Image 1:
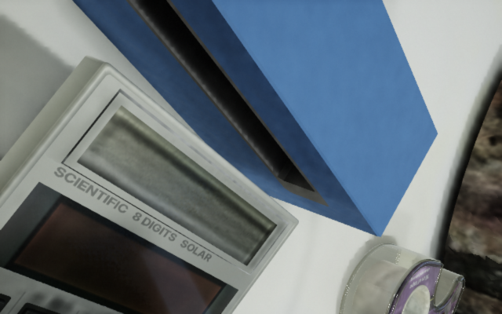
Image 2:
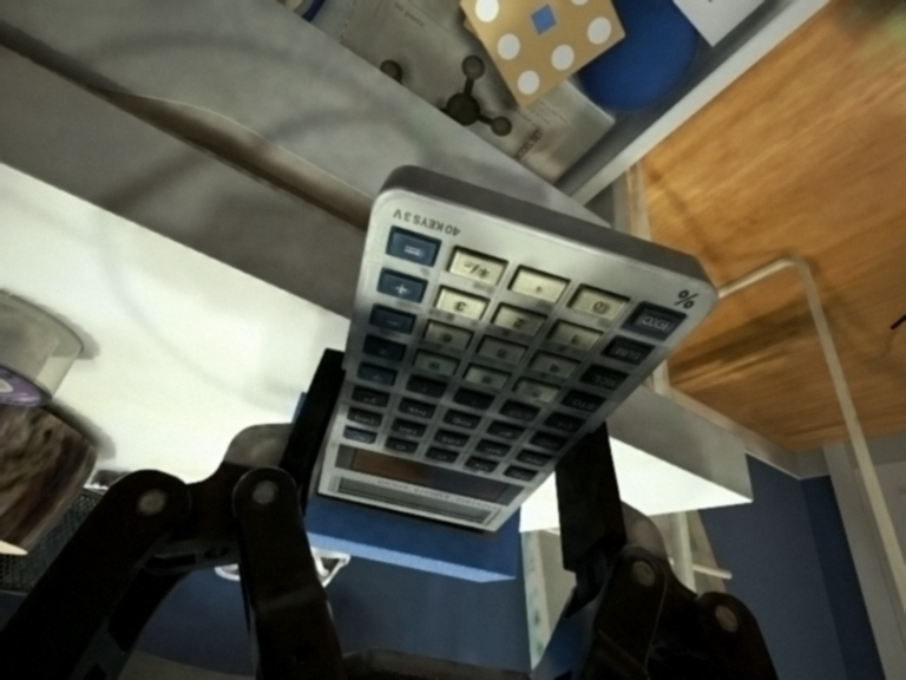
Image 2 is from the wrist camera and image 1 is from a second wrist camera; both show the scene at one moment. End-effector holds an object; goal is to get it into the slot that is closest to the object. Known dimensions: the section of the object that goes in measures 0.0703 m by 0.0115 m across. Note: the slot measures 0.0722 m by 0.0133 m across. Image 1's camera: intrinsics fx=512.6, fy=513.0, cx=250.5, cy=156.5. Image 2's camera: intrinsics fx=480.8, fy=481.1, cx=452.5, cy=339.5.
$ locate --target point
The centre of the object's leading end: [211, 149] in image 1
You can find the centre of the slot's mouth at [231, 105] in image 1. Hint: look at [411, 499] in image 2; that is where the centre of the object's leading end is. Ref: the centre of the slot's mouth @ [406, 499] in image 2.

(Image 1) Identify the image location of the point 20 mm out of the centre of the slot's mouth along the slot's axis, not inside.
[183, 172]
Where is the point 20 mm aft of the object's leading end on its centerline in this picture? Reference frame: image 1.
[157, 220]
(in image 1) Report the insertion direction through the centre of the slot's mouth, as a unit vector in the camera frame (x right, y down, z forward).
[0.54, -0.79, 0.29]
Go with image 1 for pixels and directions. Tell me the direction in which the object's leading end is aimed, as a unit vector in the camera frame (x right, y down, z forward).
[0.60, -0.79, 0.08]
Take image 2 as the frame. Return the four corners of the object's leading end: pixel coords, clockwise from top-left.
[326, 466], [496, 505], [495, 532], [317, 493]
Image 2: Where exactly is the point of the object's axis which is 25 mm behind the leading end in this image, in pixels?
[426, 471]
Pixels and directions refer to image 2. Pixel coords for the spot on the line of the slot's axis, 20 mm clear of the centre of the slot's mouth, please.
[420, 489]
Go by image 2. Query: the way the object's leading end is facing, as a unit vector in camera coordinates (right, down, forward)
[-0.28, 0.63, 0.72]
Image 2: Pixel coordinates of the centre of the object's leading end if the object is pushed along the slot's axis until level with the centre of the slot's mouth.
[402, 504]
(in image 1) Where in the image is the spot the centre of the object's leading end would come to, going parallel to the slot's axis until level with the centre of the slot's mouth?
[240, 109]
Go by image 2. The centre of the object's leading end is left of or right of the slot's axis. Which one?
left
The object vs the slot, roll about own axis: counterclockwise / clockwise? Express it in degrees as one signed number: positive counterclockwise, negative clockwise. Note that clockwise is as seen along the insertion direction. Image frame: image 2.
-1
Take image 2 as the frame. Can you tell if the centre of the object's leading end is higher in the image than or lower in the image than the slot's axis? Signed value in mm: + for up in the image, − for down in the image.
-2
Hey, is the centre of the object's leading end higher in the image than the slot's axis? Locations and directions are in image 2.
no
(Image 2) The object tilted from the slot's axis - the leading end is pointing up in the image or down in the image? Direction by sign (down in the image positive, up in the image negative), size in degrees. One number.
12
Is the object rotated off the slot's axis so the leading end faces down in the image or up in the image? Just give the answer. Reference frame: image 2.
down
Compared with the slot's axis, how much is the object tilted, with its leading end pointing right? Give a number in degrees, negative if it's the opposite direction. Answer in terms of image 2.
4
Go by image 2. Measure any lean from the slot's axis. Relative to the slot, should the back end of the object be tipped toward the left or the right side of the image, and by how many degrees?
Toward the right side, 4 degrees
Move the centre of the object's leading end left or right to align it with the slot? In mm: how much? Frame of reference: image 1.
2 mm left
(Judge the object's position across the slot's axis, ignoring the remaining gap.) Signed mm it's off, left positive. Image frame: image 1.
-2 mm
